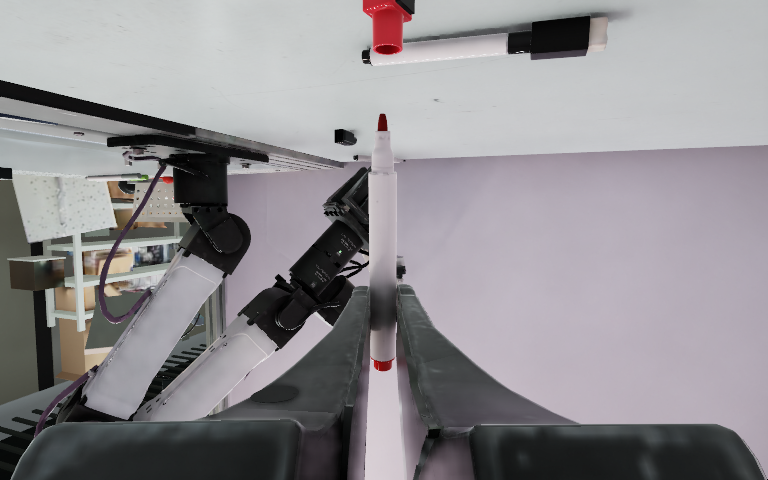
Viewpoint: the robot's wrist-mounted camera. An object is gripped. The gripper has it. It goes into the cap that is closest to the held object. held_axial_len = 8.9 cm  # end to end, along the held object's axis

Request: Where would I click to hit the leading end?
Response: (382, 113)
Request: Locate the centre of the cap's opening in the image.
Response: (387, 49)
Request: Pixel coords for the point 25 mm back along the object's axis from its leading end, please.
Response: (382, 193)
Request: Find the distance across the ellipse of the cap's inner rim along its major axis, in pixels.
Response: 24
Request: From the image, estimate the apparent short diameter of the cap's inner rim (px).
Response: 9
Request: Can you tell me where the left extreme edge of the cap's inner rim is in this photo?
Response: (375, 49)
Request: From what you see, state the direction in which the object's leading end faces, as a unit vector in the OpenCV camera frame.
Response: [0.00, -0.96, -0.28]
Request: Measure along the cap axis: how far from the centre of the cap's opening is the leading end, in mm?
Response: 19.1 mm
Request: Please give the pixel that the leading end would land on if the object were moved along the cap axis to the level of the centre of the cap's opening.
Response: (382, 49)
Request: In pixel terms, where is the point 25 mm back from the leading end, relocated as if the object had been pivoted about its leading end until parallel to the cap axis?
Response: (382, 194)
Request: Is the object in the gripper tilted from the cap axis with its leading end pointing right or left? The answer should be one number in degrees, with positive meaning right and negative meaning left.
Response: 0
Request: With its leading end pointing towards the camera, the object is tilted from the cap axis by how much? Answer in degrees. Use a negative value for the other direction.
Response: +12
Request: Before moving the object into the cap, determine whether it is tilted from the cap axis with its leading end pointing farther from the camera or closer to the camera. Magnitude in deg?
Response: 12° closer
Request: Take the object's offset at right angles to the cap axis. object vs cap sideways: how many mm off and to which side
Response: 1.5 mm, left
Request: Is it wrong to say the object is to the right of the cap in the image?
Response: Yes
